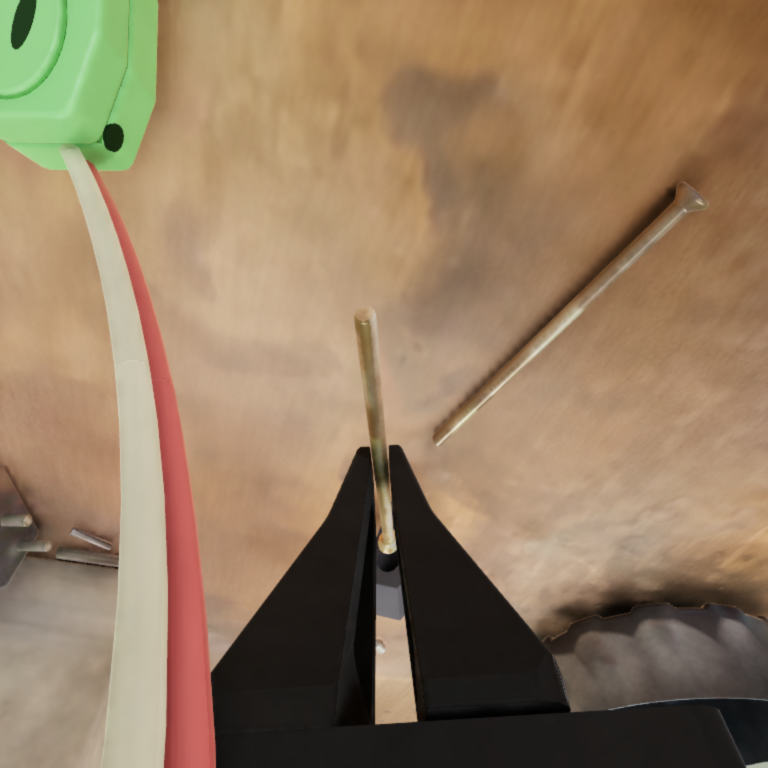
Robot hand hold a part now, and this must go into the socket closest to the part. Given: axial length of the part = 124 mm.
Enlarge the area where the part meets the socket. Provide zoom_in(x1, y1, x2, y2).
zoom_in(350, 480, 490, 620)
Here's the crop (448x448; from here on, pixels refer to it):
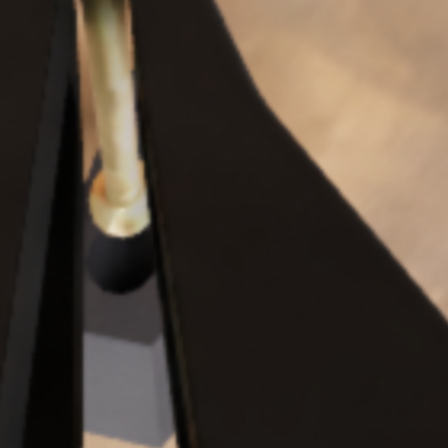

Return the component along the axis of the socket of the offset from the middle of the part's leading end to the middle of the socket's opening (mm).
19.0 mm

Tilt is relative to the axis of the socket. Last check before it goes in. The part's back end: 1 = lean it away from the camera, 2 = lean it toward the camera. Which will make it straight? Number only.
1

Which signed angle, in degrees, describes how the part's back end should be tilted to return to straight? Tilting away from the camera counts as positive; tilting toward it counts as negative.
+13°

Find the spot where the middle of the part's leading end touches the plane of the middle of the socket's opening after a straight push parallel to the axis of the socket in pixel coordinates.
x=132, y=282

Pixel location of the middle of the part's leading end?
x=124, y=200

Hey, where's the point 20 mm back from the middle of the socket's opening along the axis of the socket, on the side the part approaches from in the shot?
x=113, y=169

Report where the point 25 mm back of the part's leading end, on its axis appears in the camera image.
x=116, y=122

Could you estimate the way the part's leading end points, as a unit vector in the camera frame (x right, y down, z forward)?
[0.04, 0.58, 0.81]

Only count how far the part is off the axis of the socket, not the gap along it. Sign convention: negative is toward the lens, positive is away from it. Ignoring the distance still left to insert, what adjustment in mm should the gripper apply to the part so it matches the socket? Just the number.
3.6

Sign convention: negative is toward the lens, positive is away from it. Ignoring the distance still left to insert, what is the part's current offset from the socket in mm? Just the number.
-3.6

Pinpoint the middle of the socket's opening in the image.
x=122, y=257

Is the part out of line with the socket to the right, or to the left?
right

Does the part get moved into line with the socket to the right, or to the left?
left
